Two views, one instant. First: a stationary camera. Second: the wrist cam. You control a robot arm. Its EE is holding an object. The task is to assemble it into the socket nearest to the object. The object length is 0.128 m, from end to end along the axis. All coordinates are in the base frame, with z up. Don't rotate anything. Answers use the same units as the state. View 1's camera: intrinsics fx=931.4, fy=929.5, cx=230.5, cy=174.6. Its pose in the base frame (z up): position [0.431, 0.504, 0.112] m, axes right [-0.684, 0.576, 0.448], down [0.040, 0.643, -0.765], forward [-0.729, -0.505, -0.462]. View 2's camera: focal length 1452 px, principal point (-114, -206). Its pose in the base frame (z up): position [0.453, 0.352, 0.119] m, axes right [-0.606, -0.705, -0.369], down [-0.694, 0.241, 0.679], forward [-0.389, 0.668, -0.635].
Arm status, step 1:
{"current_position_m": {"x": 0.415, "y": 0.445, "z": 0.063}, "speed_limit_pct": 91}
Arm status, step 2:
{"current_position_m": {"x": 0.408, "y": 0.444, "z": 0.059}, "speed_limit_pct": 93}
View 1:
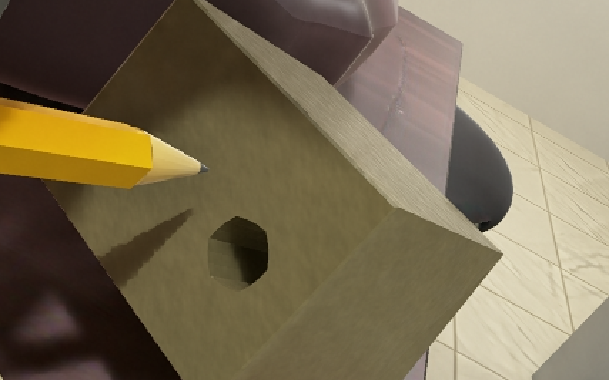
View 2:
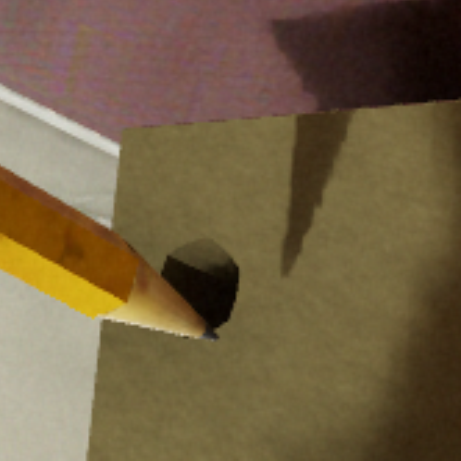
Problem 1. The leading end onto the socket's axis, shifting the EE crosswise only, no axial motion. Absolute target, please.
{"x": 0.410, "y": 0.452, "z": 0.052}
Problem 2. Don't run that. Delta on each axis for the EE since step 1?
{"x": -0.007, "y": -0.001, "z": -0.004}
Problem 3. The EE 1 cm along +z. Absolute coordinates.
{"x": 0.408, "y": 0.444, "z": 0.069}
